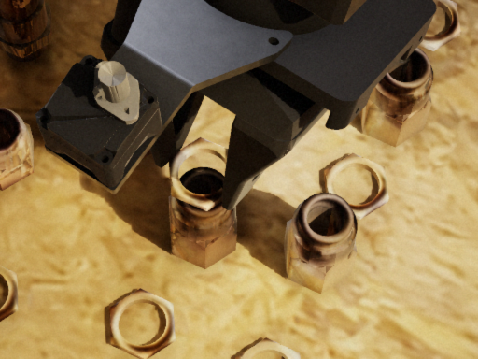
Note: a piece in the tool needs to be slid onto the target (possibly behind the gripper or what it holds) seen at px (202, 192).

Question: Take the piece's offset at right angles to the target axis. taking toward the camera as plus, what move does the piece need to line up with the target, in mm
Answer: +3.8 mm

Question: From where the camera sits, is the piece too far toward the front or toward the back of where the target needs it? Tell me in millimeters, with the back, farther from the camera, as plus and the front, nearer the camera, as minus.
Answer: +3.8 mm

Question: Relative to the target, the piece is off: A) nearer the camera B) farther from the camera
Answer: B
